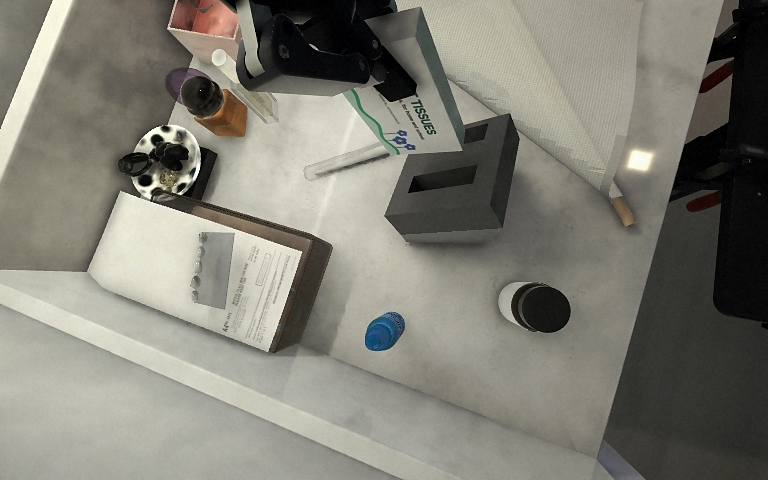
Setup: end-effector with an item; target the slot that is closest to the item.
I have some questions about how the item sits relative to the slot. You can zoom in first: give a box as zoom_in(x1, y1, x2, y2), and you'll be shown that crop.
zoom_in(330, 40, 520, 230)
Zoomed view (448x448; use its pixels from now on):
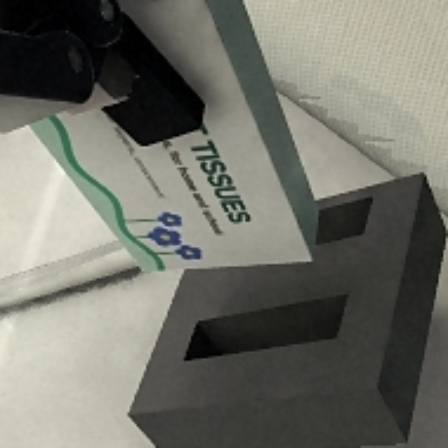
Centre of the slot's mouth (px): (261, 329)
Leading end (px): (227, 243)
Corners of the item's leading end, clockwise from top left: (150, 225), (319, 211), (313, 262), (142, 272)
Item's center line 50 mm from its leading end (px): (180, 160)
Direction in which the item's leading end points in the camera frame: [0.40, 0.28, 0.87]
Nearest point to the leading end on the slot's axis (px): (218, 261)
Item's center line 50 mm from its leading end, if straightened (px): (158, 131)
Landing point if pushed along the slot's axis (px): (270, 311)
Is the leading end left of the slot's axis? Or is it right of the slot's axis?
Right
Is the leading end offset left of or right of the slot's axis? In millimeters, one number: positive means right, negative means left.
6
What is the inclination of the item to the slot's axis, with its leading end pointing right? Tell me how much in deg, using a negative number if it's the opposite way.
-1
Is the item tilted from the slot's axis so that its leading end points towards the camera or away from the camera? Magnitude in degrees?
Away, 22 degrees
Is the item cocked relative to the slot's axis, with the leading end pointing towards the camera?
No
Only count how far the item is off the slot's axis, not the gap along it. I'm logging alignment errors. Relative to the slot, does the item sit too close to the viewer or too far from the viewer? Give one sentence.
It sits too far from the viewer.
